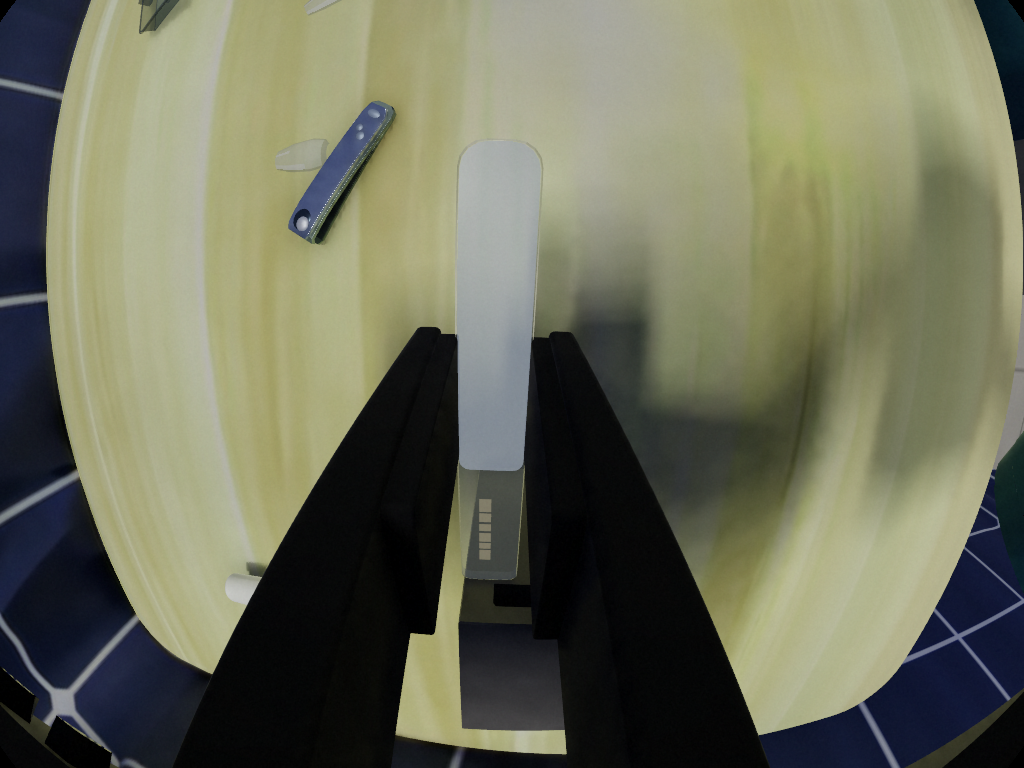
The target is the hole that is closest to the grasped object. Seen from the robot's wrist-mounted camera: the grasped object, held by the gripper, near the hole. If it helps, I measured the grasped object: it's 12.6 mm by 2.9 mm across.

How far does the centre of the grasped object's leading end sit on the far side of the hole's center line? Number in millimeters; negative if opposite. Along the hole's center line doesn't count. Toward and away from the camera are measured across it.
5.4
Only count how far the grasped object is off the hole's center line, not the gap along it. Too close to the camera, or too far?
Too far.
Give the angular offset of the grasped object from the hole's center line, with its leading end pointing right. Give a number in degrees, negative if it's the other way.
0
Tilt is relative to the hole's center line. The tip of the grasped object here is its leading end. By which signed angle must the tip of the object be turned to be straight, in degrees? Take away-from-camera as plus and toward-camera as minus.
-11°
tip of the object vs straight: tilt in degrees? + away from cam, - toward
+11°
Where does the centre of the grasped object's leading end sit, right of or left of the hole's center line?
Left
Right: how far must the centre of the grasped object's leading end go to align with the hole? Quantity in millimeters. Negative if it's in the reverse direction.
10.2
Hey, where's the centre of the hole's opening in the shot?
[532, 595]
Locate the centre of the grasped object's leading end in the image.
[489, 575]
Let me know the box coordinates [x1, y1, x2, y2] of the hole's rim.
[493, 583, 573, 607]
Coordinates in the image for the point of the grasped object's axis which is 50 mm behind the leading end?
[493, 380]
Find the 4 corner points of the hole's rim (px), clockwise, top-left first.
[493, 583], [569, 585], [573, 607], [493, 606]
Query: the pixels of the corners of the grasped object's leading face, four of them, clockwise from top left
[463, 570], [515, 572], [516, 580], [462, 579]
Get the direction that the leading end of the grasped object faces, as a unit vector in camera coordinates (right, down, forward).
[-0.04, 0.91, 0.42]
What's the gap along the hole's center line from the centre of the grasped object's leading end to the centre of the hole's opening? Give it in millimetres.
0.7 mm
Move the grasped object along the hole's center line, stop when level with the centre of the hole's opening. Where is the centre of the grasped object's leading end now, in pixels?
[489, 578]
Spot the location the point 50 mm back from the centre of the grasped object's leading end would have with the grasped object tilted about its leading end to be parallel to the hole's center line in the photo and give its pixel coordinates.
[498, 364]
